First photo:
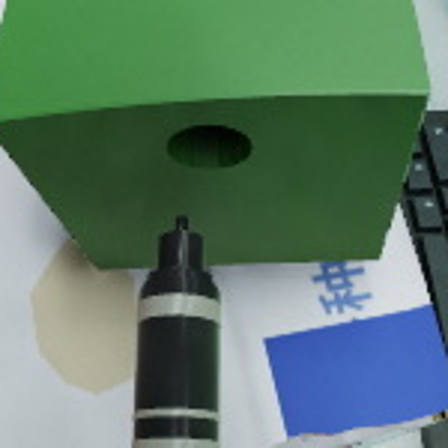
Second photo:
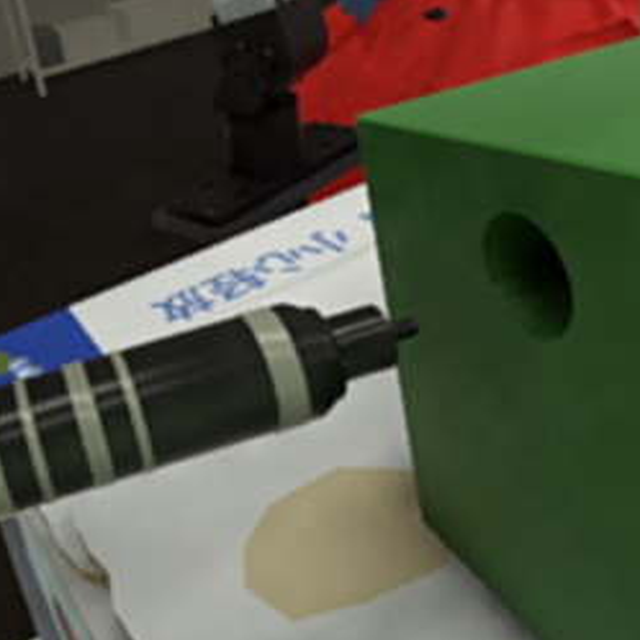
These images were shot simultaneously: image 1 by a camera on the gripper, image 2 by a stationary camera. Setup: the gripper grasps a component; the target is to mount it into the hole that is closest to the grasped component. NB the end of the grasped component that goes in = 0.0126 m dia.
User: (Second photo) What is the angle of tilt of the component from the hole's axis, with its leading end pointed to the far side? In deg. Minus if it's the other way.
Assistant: 0
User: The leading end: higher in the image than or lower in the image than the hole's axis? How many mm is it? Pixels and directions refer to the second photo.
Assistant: lower, 1.6 mm
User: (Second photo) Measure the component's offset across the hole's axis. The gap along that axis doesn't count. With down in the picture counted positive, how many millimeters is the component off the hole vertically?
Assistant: 1.6 mm
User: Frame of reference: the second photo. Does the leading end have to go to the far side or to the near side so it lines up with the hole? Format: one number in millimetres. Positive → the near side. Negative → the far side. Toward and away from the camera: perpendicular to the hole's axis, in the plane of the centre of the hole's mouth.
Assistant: 6.1
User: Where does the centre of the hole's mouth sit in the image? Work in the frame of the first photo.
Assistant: (209, 148)
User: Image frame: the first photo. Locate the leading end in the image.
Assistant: (181, 215)
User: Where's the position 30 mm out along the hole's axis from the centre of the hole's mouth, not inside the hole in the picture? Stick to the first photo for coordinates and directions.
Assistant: (207, 335)
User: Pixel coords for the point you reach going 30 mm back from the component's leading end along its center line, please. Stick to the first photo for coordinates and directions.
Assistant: (177, 407)
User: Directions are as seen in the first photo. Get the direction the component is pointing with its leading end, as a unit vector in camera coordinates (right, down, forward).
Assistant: [0.01, -0.97, 0.23]
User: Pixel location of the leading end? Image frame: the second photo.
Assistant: (417, 324)
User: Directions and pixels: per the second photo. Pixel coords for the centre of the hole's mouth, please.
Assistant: (524, 276)
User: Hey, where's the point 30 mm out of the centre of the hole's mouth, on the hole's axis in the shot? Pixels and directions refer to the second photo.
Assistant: (240, 362)
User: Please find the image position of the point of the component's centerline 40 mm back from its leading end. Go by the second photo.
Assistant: (51, 435)
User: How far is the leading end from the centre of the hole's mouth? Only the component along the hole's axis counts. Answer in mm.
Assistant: 9.4 mm
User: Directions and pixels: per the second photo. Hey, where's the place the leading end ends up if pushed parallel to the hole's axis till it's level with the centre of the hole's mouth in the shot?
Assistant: (499, 299)
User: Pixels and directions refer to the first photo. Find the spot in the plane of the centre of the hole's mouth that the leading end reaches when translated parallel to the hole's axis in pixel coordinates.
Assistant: (183, 163)
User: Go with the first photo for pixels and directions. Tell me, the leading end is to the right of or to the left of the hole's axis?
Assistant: left
